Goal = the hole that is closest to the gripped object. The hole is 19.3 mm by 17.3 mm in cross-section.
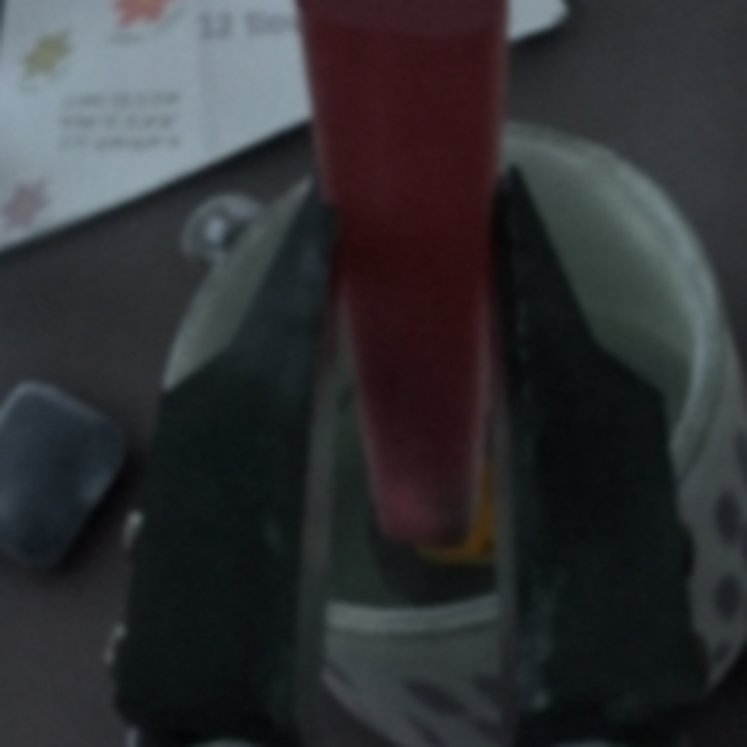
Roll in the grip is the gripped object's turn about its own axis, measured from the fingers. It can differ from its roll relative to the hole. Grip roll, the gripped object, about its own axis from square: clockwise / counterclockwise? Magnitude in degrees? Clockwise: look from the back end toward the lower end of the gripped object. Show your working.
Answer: Across its lower end, its midline runs from [382, 496] to [476, 514]
Square in the fingers, that would run from [381, 505] to [477, 505]
So it's rolled about 12° clockwise
So: Clockwise, 12°

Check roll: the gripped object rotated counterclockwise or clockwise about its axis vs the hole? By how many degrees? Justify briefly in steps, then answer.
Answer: Across its lower end, its midline runs from [382, 496] to [476, 514]
Matched to the hole, that would run from [381, 501] to [477, 509]
So it's rolled about 7° clockwise
So: Clockwise, 7°

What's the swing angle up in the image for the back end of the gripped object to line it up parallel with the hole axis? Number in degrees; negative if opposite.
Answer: 4

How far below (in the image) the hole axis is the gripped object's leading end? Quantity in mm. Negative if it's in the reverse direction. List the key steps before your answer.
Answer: Lower end at [429, 505], hole at [477, 509]
Gap along the axis ≈ 18.4 mm
Pushed straight in, it lands at [459, 544]
Its miss has a component of 33.3 px down in the image
Scale that way ≈ 4.97 px/mm
Offset = 33.3 / 4.97 = 6.7 mm
So: 6.7

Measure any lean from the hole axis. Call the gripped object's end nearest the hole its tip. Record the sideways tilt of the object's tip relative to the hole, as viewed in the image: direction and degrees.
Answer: Left, 16°
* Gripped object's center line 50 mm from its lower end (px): [421, 374]
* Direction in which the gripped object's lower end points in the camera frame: [-0.05, 0.53, 0.85]
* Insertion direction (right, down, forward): [0.23, 0.57, 0.79]
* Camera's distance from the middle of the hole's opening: 21.4 cm
